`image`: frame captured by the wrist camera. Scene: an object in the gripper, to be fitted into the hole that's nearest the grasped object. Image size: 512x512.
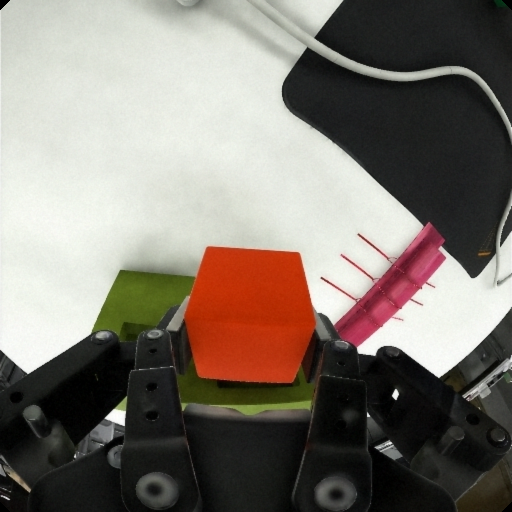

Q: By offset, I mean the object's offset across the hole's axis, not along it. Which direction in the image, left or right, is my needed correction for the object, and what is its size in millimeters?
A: Right, 7 mm

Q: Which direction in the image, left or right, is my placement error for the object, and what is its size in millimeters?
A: Left, 7 mm

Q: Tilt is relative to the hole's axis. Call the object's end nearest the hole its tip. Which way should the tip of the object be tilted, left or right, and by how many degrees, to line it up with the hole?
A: Left, 6 degrees

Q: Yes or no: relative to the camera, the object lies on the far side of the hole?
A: No

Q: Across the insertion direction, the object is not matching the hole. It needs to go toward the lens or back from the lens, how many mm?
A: Back from the lens, 9 mm.

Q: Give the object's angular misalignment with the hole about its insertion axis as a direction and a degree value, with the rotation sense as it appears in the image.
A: clockwise 7 deg

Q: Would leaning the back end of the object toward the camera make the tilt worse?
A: Yes

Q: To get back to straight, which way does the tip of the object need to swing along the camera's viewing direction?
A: Toward the camera
